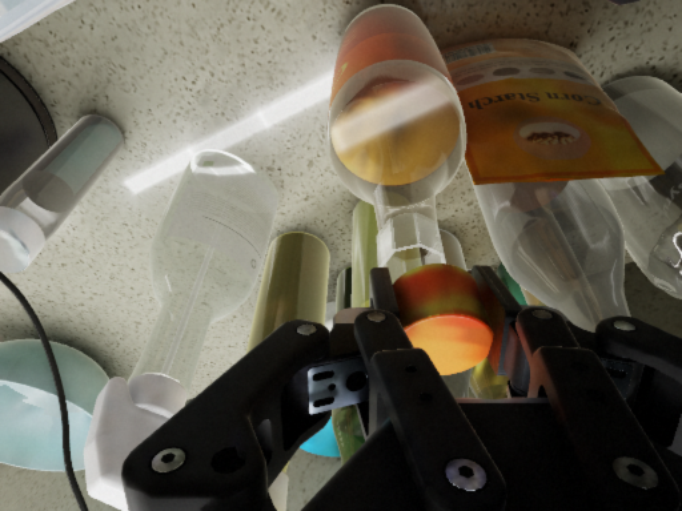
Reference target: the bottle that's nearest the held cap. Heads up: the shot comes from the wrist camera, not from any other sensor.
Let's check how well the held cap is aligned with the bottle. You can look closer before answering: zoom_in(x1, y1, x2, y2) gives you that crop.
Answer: zoom_in(310, 220, 490, 400)
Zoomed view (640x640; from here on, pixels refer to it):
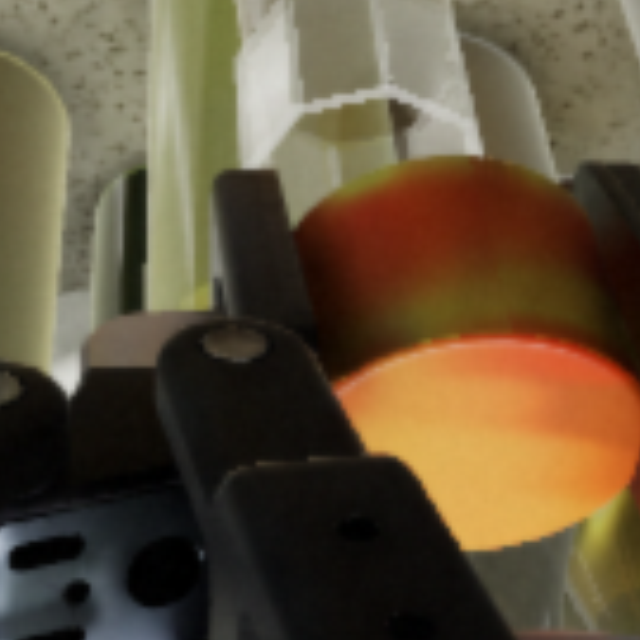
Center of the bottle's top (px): (366, 180)
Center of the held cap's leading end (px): (434, 264)
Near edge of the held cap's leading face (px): (419, 151)
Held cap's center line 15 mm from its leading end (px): (458, 385)
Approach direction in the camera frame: [0.03, -0.65, 0.76]
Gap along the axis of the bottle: 11.4 mm
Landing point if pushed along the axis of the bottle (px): (421, 185)
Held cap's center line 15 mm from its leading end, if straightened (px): (454, 382)
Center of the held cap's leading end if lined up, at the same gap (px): (376, 259)
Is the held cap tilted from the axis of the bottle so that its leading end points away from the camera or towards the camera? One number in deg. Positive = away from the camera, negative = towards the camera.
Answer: -1
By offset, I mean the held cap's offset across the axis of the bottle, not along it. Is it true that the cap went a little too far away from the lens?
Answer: Yes
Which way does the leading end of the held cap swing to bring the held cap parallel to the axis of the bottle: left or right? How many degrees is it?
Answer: 1° right
